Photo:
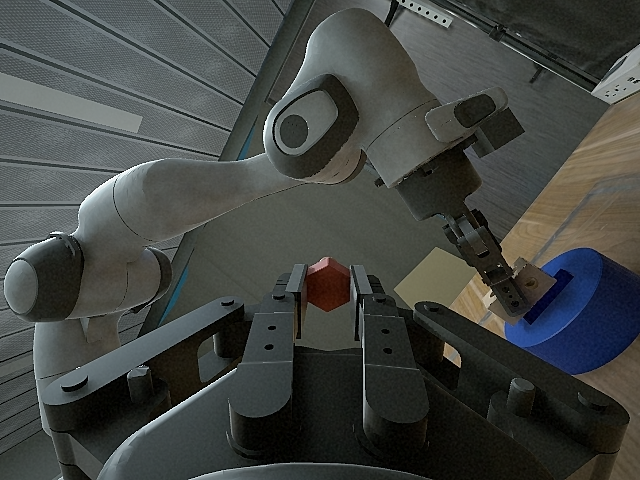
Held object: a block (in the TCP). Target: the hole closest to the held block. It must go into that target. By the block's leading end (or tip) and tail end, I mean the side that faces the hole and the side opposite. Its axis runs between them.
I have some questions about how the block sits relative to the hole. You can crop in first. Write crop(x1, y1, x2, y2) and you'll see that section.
crop(470, 250, 600, 380)
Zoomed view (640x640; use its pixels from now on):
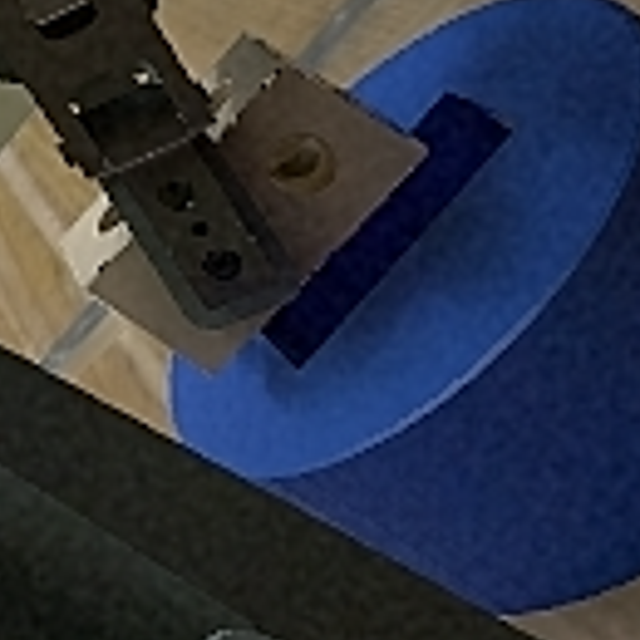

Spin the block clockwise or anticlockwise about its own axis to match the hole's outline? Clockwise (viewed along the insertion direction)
anticlockwise

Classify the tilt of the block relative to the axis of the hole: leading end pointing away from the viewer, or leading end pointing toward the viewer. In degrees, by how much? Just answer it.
0°

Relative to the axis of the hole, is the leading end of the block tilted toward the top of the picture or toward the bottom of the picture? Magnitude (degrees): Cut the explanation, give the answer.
0°

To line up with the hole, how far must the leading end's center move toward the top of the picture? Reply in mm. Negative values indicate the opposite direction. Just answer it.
11

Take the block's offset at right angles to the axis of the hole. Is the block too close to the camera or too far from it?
Too close

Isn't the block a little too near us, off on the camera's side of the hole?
Yes

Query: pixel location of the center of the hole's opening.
(374, 227)

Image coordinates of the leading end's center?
(297, 242)

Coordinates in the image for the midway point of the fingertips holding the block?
(208, 246)

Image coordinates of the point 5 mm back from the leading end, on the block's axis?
(274, 228)

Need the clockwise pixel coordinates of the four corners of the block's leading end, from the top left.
(378, 110), (432, 151), (213, 378), (180, 321)

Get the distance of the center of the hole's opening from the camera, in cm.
39.1 cm

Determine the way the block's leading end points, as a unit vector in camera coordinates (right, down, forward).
[0.81, 0.56, -0.20]

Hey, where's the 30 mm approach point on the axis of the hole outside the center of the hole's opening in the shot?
(239, 143)

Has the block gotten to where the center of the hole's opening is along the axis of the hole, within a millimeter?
no

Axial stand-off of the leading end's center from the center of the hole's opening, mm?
12 mm

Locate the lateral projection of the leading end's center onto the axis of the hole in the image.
(321, 194)

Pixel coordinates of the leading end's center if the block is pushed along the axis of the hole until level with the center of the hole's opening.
(350, 276)

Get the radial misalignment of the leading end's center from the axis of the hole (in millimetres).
13
